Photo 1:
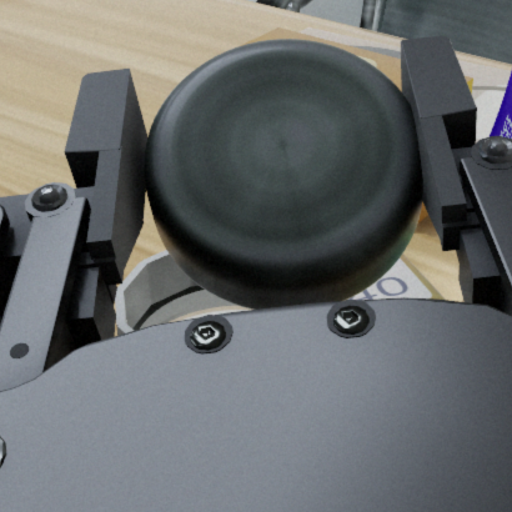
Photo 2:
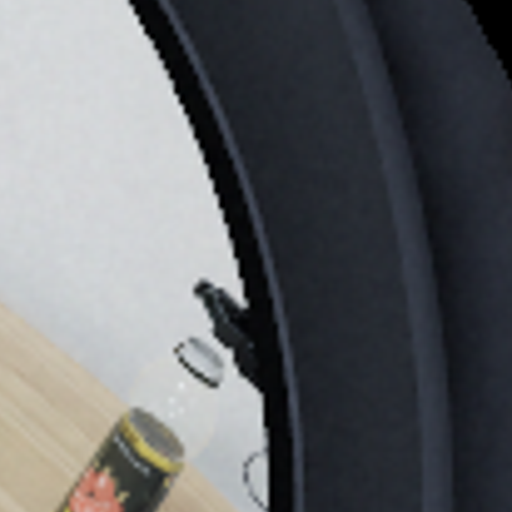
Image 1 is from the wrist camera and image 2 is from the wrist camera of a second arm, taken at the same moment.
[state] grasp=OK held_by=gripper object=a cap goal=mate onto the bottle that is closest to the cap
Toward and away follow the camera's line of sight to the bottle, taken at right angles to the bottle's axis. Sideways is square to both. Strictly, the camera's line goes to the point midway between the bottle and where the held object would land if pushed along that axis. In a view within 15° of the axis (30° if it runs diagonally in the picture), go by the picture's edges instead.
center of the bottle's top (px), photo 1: [223, 295]
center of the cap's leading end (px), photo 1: [286, 187]
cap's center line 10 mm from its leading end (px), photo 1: [284, 154]
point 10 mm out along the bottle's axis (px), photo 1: [220, 244]
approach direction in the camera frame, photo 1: [0.00, 0.85, 0.53]
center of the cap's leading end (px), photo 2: [212, 322]
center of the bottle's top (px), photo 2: [206, 351]
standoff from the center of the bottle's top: 19 mm
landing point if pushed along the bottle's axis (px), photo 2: [200, 342]
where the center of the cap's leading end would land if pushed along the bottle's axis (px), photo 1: [287, 288]

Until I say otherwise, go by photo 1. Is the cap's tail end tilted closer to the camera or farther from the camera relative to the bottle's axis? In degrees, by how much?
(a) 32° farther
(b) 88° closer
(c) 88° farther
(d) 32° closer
d

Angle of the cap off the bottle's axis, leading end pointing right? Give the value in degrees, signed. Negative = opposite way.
3

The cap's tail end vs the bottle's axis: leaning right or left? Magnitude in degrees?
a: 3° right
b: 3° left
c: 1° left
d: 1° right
b

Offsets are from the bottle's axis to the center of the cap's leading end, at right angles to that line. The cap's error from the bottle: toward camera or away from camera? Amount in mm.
Away from camera, 2 mm.

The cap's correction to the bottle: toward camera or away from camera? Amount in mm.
Toward camera, 2 mm.

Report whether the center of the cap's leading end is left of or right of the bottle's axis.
right

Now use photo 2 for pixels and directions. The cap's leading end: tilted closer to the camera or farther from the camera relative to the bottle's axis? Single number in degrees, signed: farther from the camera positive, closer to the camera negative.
-16

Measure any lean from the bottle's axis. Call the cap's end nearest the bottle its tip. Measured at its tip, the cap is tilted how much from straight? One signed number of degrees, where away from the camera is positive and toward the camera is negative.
-16°

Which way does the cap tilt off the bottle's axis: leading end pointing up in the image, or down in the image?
up

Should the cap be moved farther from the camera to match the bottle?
No

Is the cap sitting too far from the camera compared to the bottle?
Yes
